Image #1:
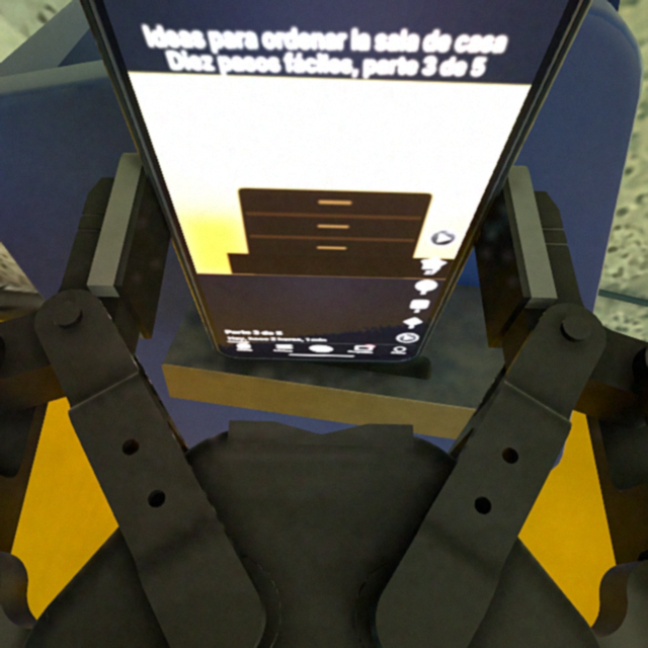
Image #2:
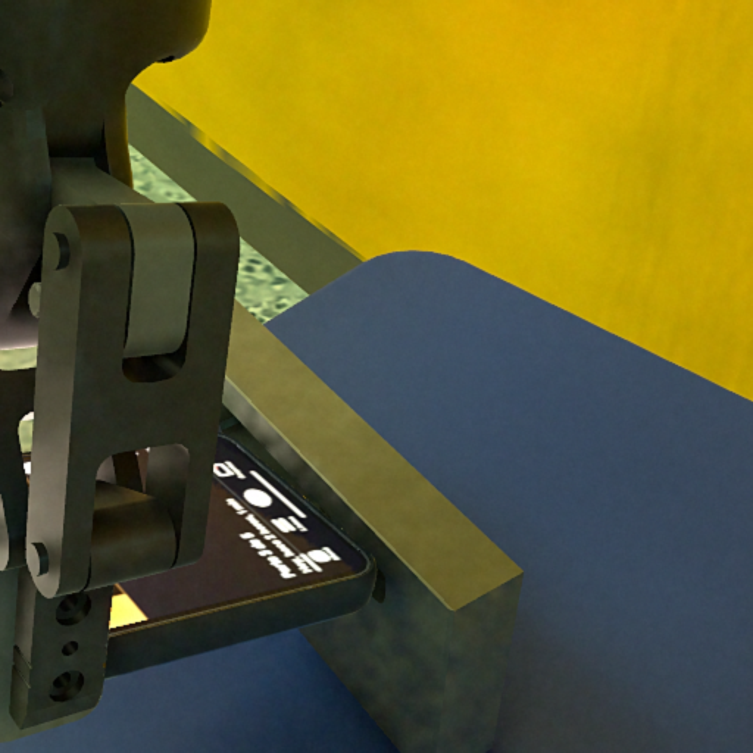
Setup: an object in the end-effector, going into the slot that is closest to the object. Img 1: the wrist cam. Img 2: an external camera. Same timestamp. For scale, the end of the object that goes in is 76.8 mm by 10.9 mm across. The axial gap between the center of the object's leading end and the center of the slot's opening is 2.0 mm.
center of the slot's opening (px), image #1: (330, 354)
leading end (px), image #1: (317, 350)
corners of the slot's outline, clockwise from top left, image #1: (236, 330), (431, 357), (431, 380), (228, 351)
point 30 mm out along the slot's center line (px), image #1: (335, 297)
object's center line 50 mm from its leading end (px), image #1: (320, 282)
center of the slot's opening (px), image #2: (295, 496)
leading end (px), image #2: (299, 509)
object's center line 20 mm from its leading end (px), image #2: (231, 522)
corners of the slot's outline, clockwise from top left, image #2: (216, 396), (386, 577), (384, 609), (218, 428)
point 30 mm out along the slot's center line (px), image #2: (191, 544)
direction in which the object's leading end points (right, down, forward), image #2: [0.78, -0.09, 0.62]
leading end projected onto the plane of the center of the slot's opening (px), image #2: (306, 506)
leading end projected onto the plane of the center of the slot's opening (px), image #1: (317, 354)
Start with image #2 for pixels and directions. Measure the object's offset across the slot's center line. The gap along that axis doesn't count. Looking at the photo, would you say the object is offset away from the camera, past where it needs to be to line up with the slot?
No
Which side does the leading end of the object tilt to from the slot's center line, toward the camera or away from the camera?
away
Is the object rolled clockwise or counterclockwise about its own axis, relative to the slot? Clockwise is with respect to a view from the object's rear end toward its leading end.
counterclockwise
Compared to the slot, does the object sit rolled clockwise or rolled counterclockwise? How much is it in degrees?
counterclockwise, 8°
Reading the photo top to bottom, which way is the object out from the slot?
Toward the bottom
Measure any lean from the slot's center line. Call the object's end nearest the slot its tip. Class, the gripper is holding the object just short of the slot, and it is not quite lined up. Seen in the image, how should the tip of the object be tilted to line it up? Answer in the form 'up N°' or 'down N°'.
up 12°
